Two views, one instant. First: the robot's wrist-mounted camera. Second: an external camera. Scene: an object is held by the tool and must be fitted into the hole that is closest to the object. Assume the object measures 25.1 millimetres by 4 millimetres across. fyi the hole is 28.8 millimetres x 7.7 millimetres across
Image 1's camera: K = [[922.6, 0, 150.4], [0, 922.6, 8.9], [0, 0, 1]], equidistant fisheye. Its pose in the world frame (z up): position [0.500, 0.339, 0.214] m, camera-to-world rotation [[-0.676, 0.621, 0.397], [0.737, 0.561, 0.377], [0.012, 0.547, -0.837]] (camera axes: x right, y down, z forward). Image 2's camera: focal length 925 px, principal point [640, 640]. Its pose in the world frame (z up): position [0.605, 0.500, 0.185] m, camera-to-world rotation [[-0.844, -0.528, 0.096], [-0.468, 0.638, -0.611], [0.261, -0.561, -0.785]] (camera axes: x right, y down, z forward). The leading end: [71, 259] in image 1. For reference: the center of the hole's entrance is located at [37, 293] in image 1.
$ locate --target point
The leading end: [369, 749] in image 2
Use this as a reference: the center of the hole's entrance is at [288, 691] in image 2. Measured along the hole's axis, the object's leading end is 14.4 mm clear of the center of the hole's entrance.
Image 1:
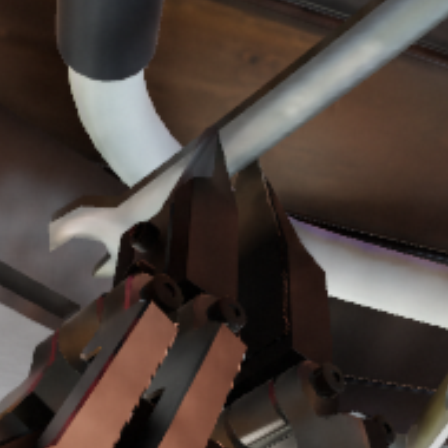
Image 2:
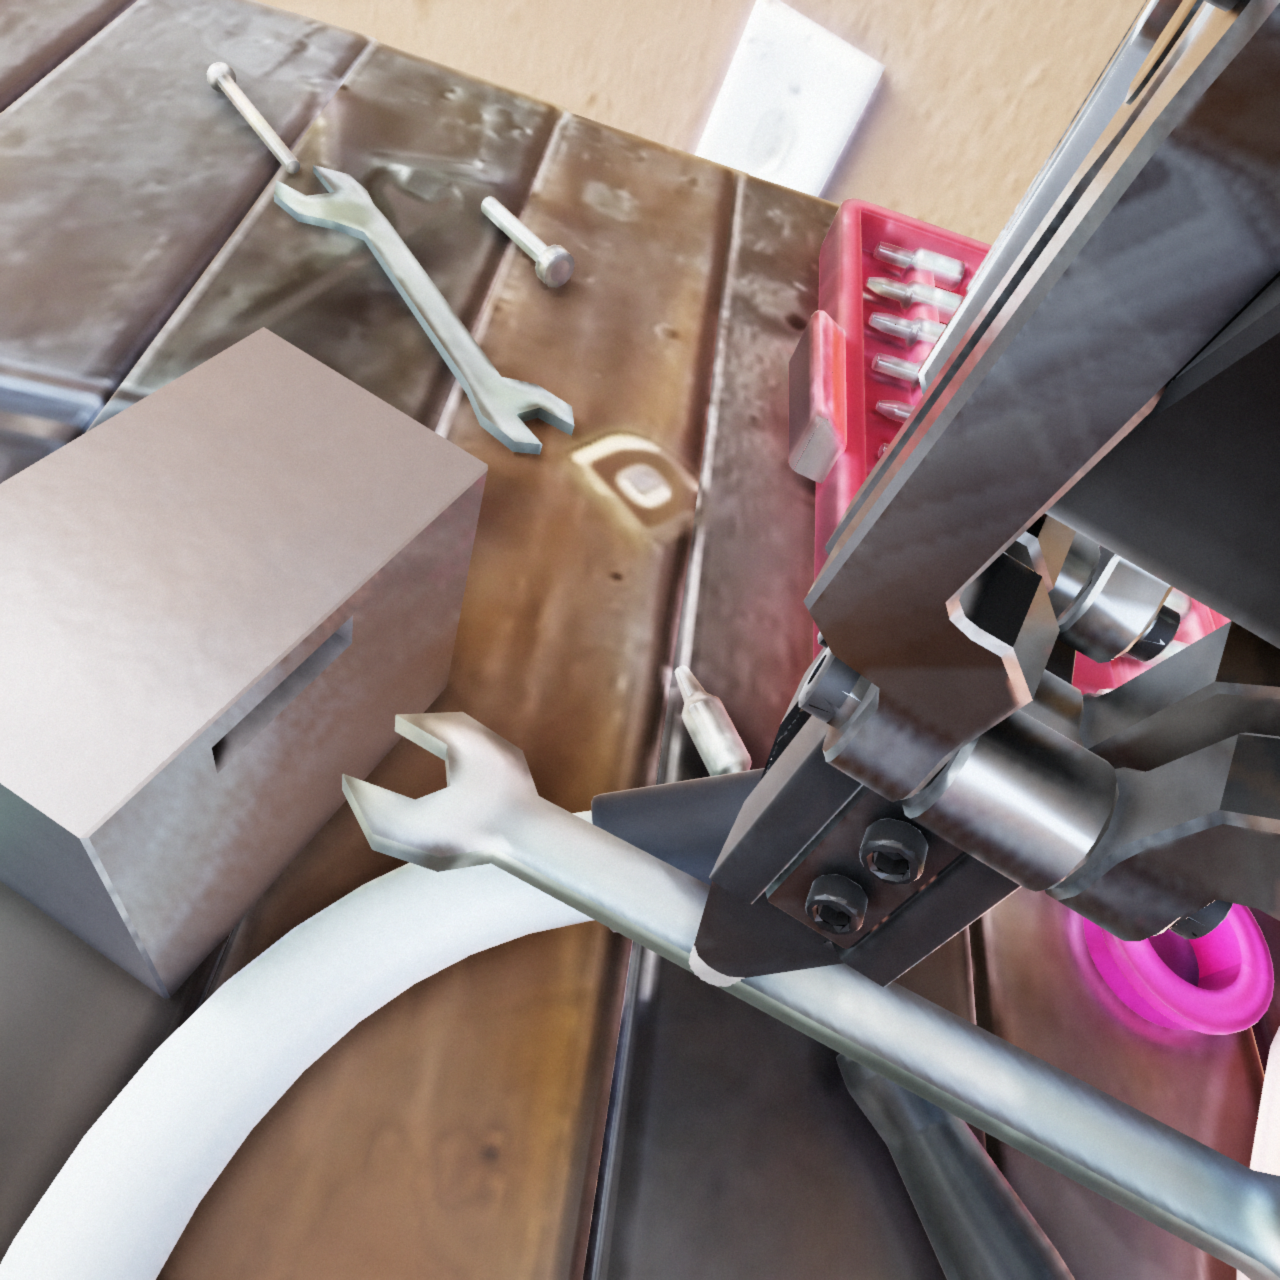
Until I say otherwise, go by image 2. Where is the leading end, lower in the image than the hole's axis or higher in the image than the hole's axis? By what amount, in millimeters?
lower, 0.6 mm
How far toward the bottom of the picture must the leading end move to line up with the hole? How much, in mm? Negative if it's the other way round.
-0.6
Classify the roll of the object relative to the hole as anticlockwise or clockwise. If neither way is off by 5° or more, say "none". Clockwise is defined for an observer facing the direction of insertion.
clockwise
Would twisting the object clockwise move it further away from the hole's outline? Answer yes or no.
Yes
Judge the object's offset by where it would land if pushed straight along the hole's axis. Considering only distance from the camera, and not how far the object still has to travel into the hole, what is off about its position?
It is too far from the camera
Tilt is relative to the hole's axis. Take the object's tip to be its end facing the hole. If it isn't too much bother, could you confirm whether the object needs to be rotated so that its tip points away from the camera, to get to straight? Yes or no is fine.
No
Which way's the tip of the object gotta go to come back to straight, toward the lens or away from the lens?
Toward
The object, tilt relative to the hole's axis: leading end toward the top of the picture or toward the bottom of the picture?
down
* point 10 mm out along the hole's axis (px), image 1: [61, 275]
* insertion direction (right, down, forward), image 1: [-0.68, 0.62, 0.40]
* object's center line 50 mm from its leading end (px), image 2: [669, 913]
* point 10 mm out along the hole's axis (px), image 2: [343, 727]
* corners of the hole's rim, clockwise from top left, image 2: [211, 747], [353, 614], [352, 643], [217, 773]
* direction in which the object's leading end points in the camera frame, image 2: [-0.88, -0.44, 0.16]
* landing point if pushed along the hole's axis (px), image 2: [291, 697]
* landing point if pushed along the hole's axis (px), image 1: [37, 285]
